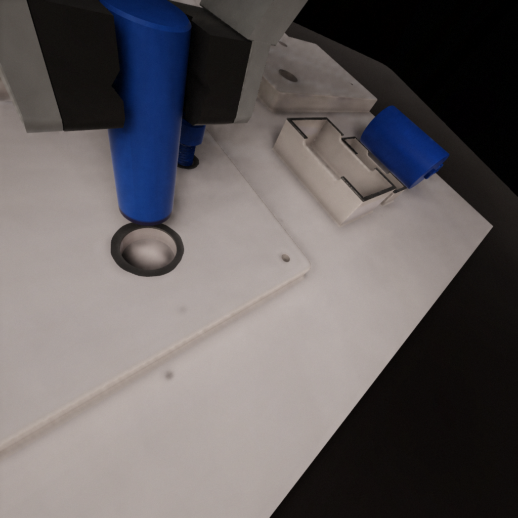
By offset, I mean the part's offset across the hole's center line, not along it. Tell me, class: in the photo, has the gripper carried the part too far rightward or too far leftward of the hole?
It has carried it too far leftward.
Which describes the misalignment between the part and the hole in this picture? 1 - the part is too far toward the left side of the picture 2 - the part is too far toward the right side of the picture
1
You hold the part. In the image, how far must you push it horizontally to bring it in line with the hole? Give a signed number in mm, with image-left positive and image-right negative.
-1.2 mm
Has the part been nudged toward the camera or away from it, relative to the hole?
Away from it
